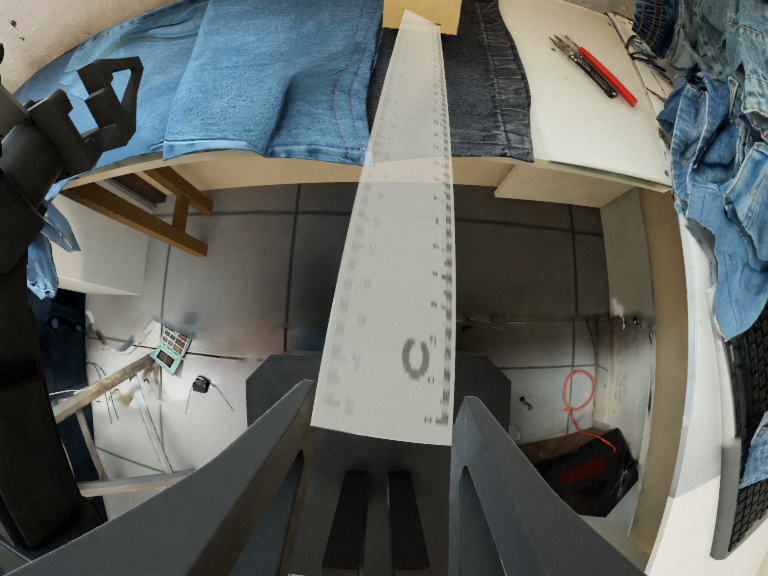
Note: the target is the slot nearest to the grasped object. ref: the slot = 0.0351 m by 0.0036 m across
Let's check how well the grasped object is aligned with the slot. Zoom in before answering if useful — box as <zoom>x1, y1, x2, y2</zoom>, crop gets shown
<zoom>370, 0, 470, 100</zoom>
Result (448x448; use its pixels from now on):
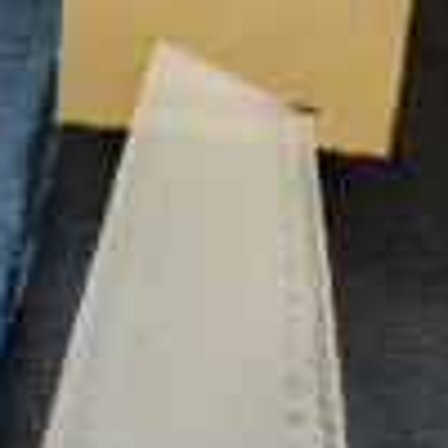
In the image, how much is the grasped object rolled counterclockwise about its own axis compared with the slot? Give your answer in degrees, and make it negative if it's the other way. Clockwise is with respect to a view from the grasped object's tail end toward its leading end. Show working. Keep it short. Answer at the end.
Across its leading end, its midline runs from [156, 43] to [308, 120]
Matched to the slot, that would run from [147, 72] to [319, 92]
So it's rolled about 23° clockwise
Final answer: -23
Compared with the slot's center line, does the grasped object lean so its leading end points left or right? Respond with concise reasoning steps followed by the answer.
Leading end at [233, 81]
50 mm back along its center line: [229, 144]
If it were straight, that would be at [240, 120]
The difference has a component of 9.6 px left
At about 6.02 px/mm, that's 9.6 / 6.02 = 1.6 mm
Its tail end leans asin(1.6 / 50) = 2° that way, so its leading end points right
Final answer: Right
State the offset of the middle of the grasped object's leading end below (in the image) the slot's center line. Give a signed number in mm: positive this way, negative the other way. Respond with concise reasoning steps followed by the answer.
Leading end at [233, 81], slot at [230, 104]
Gap along the axis ≈ 6.1 mm
Pushed straight in, it lands at [232, 77]
Its miss has a component of 27.3 px toward the top of the picture
Scale that way ≈ 4.49 px/mm
Offset = 27.3 / 4.49 = 6.1 mm
Final answer: -6.1
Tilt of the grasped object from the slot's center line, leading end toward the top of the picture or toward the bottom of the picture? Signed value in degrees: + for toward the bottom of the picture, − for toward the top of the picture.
-5
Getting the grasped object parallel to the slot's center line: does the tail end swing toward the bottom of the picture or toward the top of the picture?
Up
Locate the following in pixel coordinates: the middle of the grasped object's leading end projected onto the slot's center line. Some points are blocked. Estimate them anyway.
[231, 109]
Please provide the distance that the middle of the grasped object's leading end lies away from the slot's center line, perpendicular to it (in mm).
6.1 mm
